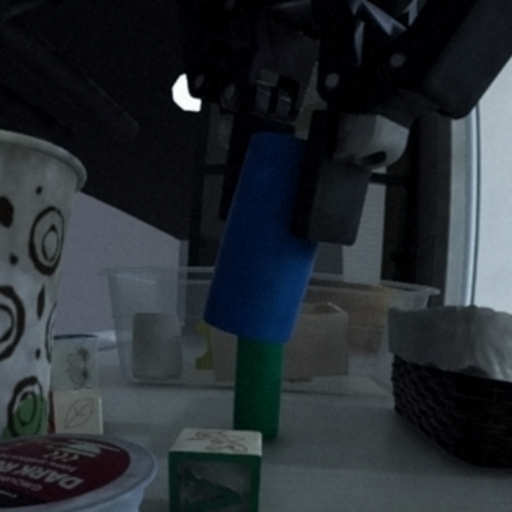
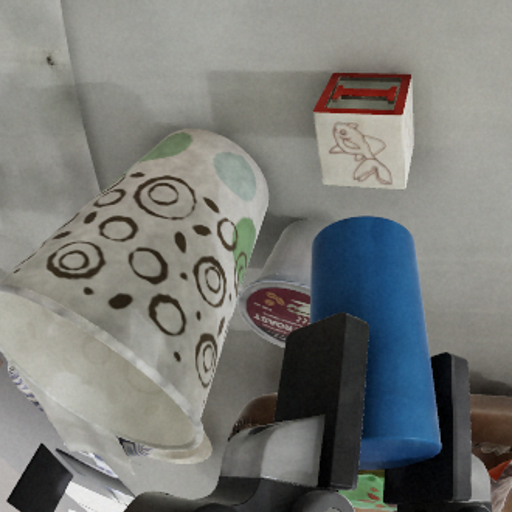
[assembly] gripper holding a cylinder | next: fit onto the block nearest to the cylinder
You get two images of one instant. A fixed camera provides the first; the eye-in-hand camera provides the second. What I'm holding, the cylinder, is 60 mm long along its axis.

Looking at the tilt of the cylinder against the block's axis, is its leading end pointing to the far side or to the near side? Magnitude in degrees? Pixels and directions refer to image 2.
5° to the near side

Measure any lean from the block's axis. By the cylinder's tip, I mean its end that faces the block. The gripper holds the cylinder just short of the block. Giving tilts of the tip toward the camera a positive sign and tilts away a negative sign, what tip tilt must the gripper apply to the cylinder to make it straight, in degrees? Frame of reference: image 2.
-5°

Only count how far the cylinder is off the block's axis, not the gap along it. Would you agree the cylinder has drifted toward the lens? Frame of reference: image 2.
No

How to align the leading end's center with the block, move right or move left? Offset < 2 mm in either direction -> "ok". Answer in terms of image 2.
Left

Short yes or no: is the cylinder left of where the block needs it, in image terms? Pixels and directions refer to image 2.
No

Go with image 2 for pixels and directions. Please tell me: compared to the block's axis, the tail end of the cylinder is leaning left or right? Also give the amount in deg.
14° right

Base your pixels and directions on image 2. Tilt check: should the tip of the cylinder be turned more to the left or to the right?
right

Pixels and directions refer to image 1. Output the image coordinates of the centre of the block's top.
(218, 440)

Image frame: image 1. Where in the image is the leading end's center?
(245, 328)

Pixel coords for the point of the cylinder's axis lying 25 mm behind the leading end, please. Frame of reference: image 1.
(266, 253)

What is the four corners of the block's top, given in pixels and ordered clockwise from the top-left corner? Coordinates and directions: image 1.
(182, 427), (261, 431), (261, 455), (167, 450)

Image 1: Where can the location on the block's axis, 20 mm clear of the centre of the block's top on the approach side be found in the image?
(220, 382)

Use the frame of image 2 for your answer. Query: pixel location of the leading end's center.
(363, 247)

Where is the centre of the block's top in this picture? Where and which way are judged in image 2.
(360, 152)

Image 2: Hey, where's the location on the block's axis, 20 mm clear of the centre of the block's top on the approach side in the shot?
(348, 189)

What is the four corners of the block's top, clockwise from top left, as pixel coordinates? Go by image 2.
(311, 112), (403, 115), (405, 190), (321, 185)

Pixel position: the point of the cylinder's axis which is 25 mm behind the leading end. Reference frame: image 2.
(367, 325)

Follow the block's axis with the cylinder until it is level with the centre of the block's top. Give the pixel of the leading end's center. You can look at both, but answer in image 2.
(383, 167)

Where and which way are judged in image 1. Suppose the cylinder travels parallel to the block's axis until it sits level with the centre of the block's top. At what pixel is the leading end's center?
(240, 445)

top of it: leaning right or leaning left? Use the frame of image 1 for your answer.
right

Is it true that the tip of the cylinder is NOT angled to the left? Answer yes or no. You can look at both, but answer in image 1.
no

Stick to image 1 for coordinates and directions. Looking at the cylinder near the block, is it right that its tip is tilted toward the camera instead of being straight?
No

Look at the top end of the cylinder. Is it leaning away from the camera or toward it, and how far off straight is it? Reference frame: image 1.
Toward the camera, 10 degrees

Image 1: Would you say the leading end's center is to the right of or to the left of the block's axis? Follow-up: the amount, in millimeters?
7.4 mm right
